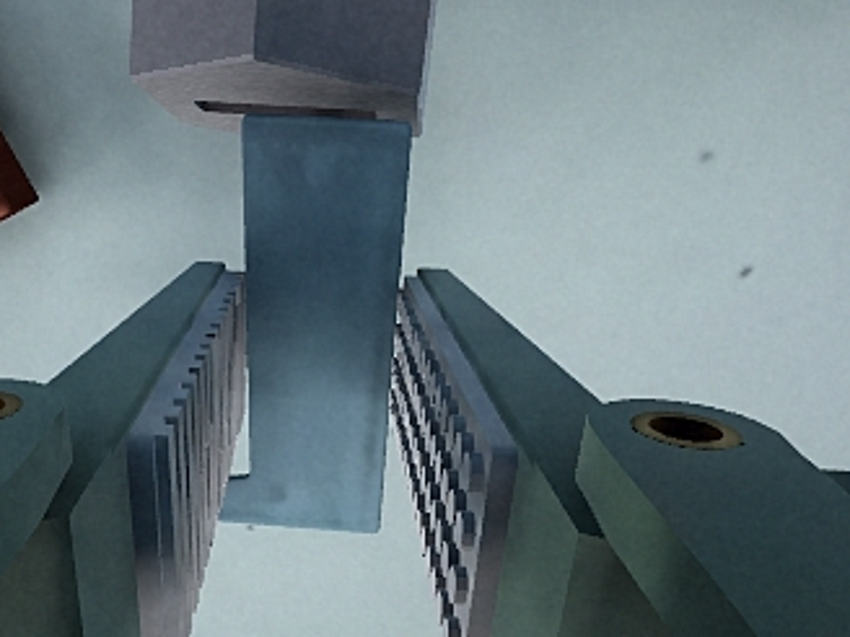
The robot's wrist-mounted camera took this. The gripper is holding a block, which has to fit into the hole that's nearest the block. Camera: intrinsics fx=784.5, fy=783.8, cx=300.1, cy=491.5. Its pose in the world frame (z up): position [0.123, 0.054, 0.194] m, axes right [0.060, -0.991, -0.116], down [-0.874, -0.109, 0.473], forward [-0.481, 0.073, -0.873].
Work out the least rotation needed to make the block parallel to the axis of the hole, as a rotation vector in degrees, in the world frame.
[0, 18, 0]
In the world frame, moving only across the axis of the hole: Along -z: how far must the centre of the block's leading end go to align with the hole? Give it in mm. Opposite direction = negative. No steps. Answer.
14
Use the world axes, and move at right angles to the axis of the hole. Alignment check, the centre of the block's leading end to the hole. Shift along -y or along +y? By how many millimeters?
+y, 8 mm
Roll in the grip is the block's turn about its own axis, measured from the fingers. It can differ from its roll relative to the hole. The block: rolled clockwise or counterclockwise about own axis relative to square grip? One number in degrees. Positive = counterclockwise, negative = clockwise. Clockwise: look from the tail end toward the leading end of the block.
3
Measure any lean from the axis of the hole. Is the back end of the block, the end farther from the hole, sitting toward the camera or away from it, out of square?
Away from it
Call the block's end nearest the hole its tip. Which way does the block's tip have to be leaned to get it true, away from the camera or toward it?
Away
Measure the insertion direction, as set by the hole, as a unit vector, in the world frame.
[0.96, 0.00, -0.29]
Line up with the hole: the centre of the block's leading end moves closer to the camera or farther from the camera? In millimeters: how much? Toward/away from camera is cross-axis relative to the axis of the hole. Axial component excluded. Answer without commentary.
farther, 15 mm
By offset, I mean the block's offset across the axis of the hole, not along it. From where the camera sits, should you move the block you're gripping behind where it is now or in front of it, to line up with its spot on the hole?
Behind
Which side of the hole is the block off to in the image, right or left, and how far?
Right, 6 mm
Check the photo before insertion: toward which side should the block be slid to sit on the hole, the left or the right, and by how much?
The left, 6 mm
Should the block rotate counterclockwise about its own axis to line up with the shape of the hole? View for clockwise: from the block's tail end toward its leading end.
yes
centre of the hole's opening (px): [285, 111]
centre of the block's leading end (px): [327, 115]
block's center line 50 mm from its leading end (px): [304, 450]
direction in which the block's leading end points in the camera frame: [0.06, -0.86, -0.50]
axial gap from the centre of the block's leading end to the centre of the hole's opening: 4 mm
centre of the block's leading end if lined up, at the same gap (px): [283, 136]
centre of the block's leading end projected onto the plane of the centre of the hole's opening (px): [330, 86]
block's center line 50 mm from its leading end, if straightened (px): [293, 481]
